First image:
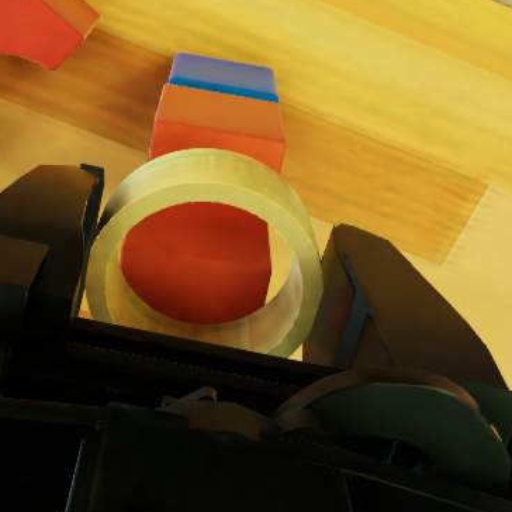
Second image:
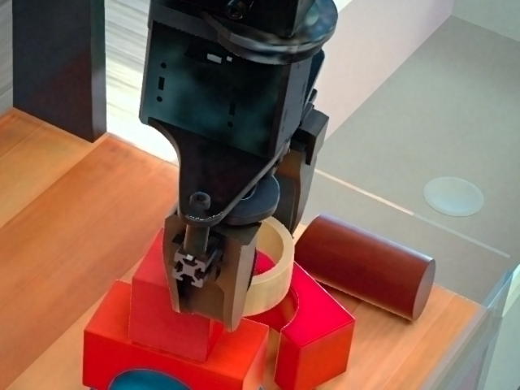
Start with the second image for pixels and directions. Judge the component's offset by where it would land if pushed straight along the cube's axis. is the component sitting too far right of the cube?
yes
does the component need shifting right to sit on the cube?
no
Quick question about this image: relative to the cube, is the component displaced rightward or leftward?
It's displaced rightward.
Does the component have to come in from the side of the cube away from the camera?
No
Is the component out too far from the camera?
No
